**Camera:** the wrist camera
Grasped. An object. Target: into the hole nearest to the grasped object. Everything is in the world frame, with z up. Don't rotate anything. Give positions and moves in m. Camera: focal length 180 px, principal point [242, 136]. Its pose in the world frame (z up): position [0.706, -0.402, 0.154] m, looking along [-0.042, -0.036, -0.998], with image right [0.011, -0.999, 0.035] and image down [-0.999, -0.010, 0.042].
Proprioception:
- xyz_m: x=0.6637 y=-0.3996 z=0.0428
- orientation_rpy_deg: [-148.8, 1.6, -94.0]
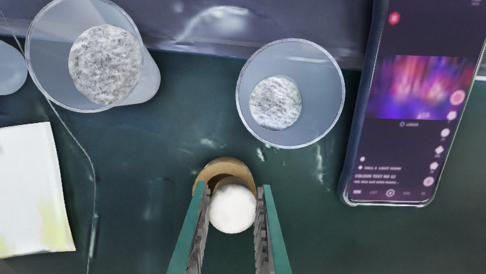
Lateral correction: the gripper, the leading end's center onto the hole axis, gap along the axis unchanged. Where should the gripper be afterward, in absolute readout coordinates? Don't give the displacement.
x=0.6635 y=-0.3934 z=0.0428

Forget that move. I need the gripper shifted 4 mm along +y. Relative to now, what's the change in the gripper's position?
x=0.0000 y=0.0040 z=0.0000

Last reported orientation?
[-148.8, 1.6, -94.0]
